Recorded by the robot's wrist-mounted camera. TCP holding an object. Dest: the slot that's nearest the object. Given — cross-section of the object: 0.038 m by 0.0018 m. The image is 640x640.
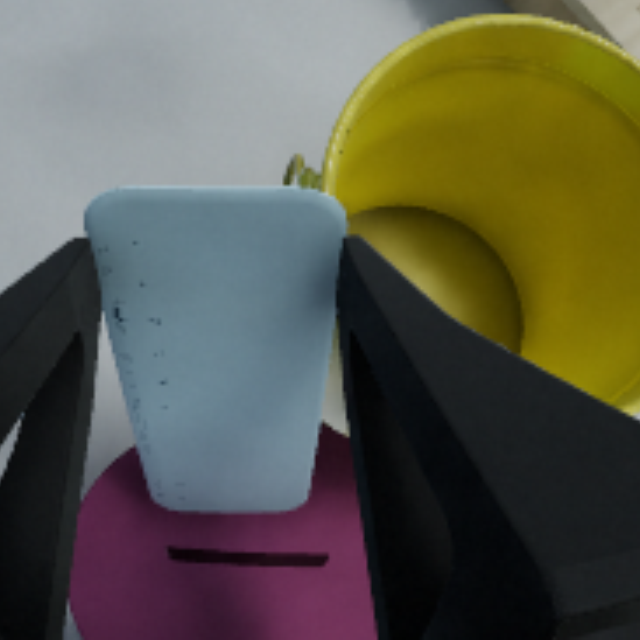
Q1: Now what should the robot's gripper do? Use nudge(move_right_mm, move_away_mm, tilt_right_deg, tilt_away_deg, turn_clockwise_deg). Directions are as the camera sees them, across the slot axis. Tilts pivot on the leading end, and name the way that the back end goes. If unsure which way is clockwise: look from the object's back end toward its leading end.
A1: nudge(2.8, -13.6, -1, 0, 4)

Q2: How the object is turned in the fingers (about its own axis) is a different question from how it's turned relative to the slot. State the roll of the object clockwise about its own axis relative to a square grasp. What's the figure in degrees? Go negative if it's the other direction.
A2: 0.6

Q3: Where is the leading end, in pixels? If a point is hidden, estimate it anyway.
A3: (230, 511)

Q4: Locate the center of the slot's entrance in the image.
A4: (246, 558)

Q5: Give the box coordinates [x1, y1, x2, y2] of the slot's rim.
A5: [163, 546, 328, 567]

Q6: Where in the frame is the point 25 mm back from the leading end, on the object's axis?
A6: (227, 474)

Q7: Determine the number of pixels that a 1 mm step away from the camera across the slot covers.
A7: 3.6

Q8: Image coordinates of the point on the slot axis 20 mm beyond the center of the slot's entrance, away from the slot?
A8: (244, 534)

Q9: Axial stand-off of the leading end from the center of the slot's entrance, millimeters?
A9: Unclear at this size: roughly 0 to 8 mm. A closer look would help.

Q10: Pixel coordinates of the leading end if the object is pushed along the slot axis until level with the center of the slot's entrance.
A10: (230, 512)

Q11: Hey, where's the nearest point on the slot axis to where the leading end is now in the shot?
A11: (246, 558)
